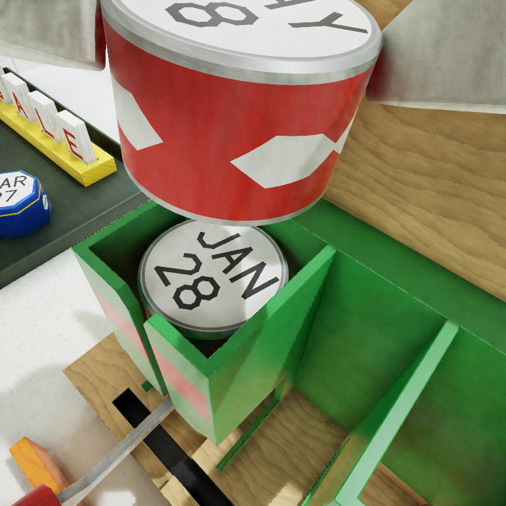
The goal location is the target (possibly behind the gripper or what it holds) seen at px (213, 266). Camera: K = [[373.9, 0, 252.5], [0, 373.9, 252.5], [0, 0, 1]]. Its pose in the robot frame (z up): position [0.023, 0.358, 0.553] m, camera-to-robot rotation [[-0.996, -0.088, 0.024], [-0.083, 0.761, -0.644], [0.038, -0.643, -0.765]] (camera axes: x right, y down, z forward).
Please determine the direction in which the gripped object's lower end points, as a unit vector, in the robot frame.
[0.11, 0.01, -0.99]
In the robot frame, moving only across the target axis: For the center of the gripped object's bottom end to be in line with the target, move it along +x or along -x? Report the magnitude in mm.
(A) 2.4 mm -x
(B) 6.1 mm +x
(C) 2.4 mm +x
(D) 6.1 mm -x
B
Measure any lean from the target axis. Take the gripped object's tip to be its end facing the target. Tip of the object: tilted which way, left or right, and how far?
6° to the left
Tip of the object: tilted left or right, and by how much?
Left by 6°
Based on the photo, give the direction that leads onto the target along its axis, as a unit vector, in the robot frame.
[0.00, 0.00, -1.00]
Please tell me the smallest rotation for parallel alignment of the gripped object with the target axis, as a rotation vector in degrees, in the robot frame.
[0, 6, 0]
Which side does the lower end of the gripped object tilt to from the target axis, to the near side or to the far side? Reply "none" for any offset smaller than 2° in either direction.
none
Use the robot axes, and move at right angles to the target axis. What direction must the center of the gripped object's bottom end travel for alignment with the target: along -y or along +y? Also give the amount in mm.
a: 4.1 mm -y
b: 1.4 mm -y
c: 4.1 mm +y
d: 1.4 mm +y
d
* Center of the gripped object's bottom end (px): [229, 155]
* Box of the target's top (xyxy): [137, 214, 286, 333]
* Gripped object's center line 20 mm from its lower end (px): [238, 81]
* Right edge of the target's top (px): [287, 263]
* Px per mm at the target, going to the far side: 2.2
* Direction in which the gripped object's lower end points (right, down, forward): [-0.15, 0.63, 0.76]
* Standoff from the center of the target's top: 46.8 mm
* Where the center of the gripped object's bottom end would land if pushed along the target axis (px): [230, 264]
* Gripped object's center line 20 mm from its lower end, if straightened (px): [228, 80]
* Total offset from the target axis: 6.3 mm
